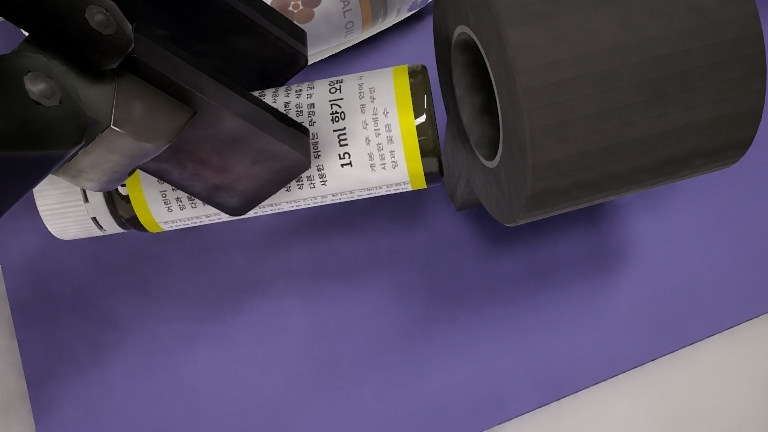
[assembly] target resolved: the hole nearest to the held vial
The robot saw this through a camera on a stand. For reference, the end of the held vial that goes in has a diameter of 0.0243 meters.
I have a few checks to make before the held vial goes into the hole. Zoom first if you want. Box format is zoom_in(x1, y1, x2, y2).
zoom_in(280, 0, 570, 290)
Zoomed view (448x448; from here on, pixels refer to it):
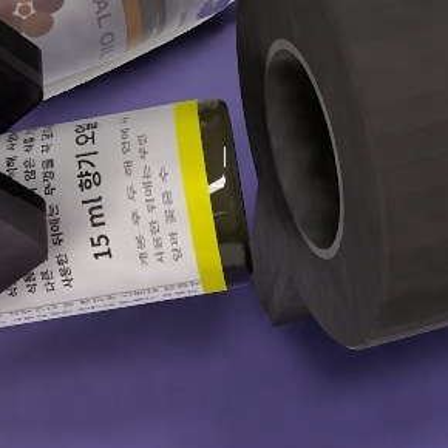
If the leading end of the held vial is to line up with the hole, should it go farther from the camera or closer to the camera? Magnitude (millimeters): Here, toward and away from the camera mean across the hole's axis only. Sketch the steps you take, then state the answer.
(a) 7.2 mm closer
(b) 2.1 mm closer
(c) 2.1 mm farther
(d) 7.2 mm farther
Leading end at [241, 190], hole at [301, 150]
Gap along the axis ≈ 8.1 mm
Pushed straight in, it lands at [302, 175]
Its miss has a component of 4.8 px farther from the camera
Scale that way ≈ 2.24 px/mm
Offset = 4.8 / 2.24 = 2.1 mm
Final answer: b
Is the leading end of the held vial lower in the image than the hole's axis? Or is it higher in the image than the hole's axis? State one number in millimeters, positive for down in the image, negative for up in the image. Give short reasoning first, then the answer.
Leading end at [241, 190], hole at [301, 150]
Gap along the axis ≈ 8.1 mm
Pushed straight in, it lands at [302, 175]
Its miss has a component of 24.1 px down in the image
Scale that way ≈ 8.06 px/mm
Offset = 24.1 / 8.06 = 3.0 mm
Final answer: +3.0
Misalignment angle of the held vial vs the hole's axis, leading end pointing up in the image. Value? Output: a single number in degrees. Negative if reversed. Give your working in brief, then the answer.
Leading end at [241, 190]
20 mm back along its center line: [83, 216]
If it were straight, that would be at [86, 228]
The difference has a component of 12.6 px up in the image
At about 8.09 px/mm, that's 12.6 / 8.09 = 1.6 mm
Its back end leans asin(1.6 / 20) = 5° that way, so its leading end points down in the image
Final answer: -5
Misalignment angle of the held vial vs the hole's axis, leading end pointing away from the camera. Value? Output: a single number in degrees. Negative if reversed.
-14
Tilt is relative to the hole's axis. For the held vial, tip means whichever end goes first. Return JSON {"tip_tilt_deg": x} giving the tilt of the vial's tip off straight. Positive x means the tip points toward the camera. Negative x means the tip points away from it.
{"tip_tilt_deg": 14}
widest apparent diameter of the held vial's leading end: 190 px
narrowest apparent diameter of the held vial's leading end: 3 px
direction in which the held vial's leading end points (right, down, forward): [0.98, -0.15, -0.08]
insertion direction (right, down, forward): [0.96, -0.25, 0.15]
